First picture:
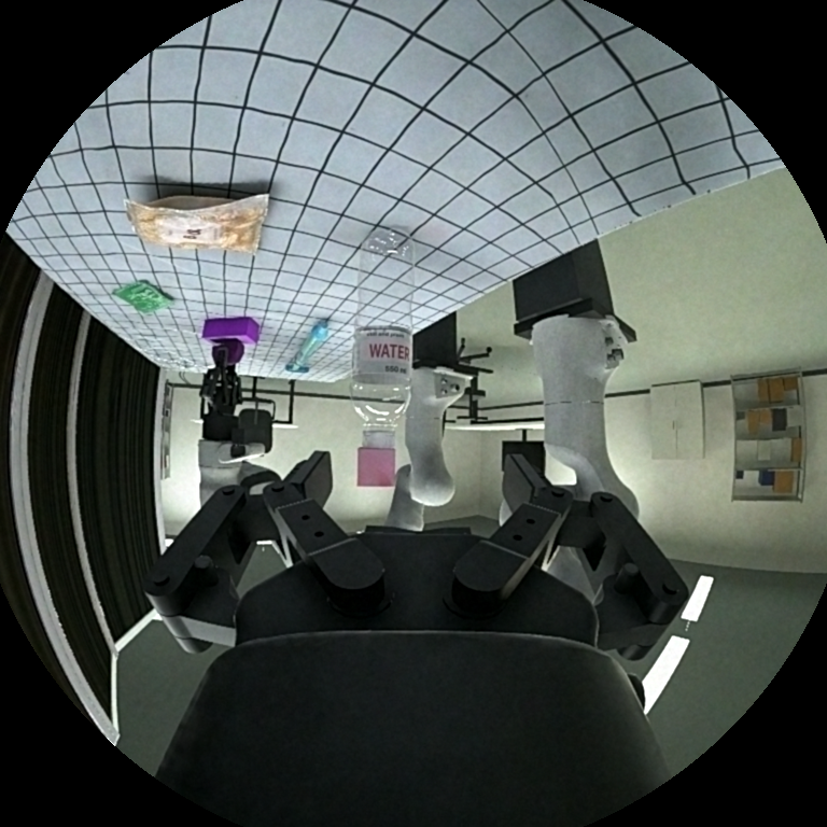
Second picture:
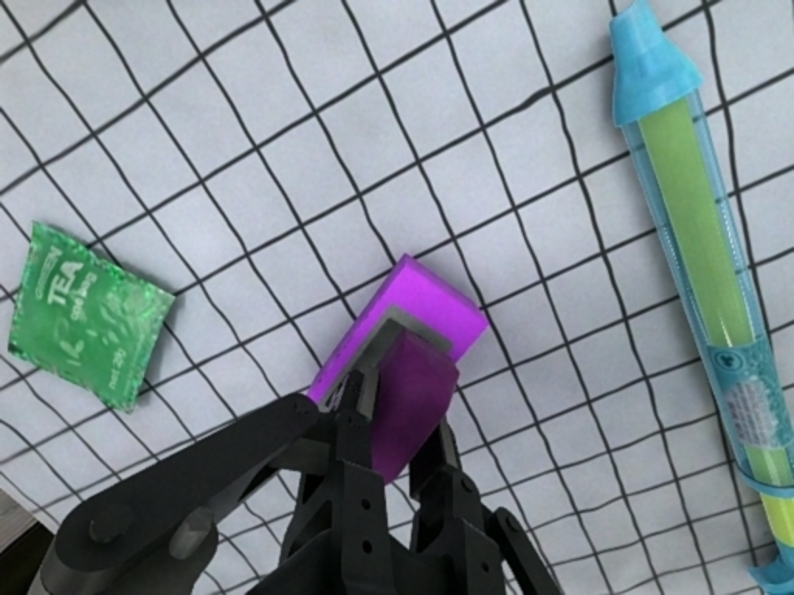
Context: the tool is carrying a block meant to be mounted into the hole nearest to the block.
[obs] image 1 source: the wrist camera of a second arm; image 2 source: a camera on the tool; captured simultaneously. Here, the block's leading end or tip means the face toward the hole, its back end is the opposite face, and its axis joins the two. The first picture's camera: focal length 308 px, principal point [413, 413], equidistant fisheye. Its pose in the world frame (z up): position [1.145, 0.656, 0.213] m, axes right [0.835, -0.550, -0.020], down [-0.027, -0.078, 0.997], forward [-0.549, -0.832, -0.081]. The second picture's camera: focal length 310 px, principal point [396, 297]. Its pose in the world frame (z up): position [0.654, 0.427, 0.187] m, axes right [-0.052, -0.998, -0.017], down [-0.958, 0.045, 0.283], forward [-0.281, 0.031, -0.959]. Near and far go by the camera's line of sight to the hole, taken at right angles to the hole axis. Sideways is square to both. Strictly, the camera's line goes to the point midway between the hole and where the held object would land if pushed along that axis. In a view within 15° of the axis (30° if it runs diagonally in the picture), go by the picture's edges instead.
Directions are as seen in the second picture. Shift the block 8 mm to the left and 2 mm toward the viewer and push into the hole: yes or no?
No. Tilt the block's back end 4 degrees to the left and 6 degrees away from the viewer, pivoting on its leading end. Then make that move, and slide it straight in.
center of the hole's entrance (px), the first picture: [226, 340]
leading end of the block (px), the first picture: [228, 345]
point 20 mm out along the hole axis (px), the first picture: [224, 350]
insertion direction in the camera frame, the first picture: [0.02, -1.00, 0.08]
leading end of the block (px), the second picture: [393, 390]
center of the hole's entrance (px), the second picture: [380, 378]
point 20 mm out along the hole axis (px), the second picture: [377, 400]
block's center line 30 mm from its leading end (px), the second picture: [397, 424]
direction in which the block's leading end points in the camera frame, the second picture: [-0.06, -0.18, 0.98]
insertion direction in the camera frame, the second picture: [0.02, -0.28, 0.96]
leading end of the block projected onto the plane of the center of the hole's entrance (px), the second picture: [394, 382]
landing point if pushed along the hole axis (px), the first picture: [228, 341]
